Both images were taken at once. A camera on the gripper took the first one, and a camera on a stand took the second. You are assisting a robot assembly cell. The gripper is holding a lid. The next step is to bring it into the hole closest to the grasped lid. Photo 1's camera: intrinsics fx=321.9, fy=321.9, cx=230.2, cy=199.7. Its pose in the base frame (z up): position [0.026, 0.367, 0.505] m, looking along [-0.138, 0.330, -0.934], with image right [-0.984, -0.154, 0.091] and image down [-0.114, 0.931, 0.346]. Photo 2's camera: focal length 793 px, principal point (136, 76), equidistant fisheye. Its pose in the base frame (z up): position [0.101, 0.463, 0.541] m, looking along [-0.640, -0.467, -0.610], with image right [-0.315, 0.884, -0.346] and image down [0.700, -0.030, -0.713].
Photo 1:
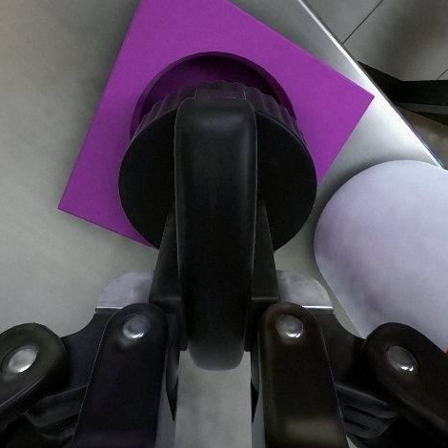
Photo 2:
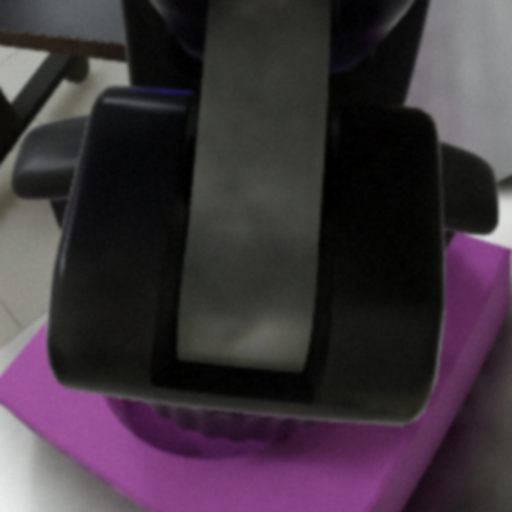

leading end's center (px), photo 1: (219, 168)
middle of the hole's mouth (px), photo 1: (215, 143)
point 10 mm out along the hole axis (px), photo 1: (217, 148)
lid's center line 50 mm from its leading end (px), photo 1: (216, 263)
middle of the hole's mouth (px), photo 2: (223, 330)
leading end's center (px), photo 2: (245, 306)
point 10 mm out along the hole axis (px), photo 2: (212, 310)
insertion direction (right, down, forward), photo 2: [0.35, 0.71, 0.61]
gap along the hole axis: 10.0 mm
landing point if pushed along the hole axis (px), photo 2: (255, 325)
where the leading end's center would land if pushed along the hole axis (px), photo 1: (218, 162)
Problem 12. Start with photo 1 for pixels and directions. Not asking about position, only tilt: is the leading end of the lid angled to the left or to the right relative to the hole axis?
right
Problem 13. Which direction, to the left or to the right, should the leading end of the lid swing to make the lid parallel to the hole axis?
left
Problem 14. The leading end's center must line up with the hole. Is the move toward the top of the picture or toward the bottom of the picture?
up
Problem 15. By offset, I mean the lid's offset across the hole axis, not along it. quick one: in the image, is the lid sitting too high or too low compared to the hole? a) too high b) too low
b
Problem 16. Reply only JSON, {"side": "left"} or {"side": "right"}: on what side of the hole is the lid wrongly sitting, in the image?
{"side": "right"}
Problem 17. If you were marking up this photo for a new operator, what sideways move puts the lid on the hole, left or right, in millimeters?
Left, 0.9 mm
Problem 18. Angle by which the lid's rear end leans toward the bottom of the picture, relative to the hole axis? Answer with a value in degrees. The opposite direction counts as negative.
16
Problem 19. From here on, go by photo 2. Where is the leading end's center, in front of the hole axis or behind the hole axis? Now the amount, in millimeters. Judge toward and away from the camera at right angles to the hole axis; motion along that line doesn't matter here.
in front, 3.2 mm
